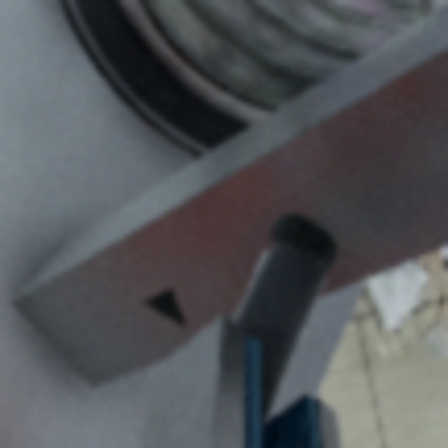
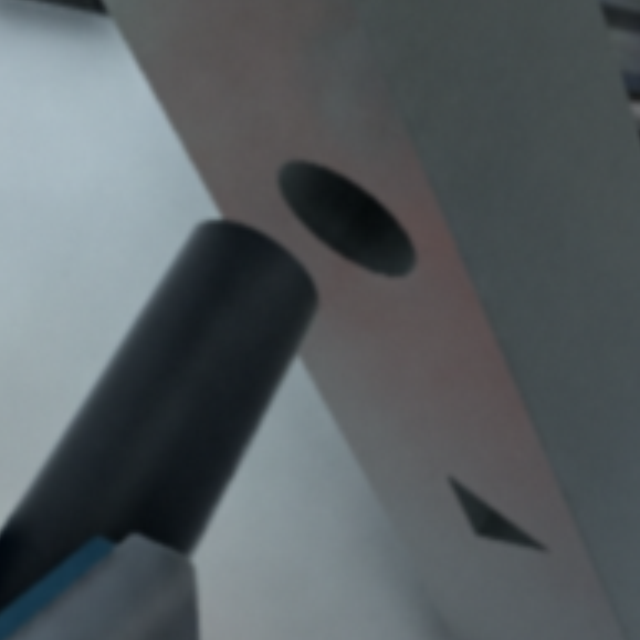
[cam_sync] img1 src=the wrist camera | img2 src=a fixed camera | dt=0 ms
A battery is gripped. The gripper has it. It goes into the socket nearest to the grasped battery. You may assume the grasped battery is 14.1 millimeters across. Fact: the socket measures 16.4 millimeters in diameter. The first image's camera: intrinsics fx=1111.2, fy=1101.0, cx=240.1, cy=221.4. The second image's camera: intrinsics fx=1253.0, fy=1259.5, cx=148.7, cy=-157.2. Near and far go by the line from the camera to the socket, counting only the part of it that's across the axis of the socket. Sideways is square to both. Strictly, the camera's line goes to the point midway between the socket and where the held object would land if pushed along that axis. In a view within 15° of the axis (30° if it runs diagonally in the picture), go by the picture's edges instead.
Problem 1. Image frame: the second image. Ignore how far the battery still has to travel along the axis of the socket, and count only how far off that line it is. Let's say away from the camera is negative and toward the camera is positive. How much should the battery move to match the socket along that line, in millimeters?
-4.3 mm

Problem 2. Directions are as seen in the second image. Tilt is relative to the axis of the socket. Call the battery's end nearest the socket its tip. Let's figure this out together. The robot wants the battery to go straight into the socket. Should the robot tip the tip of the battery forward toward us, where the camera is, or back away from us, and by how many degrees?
Forward toward us, 7.7 degrees.

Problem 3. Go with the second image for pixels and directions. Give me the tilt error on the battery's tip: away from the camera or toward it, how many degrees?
Away from the camera, 7.7°

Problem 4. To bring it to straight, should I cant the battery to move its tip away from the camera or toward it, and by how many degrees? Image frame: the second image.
Tip toward the camera, 7.7°

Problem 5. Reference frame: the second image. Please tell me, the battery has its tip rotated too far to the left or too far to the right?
Too far to the left.

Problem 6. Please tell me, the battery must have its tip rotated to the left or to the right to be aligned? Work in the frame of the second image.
To the right.

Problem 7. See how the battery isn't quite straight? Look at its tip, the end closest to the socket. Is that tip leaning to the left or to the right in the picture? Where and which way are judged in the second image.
Left

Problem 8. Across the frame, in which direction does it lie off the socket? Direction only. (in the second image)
left
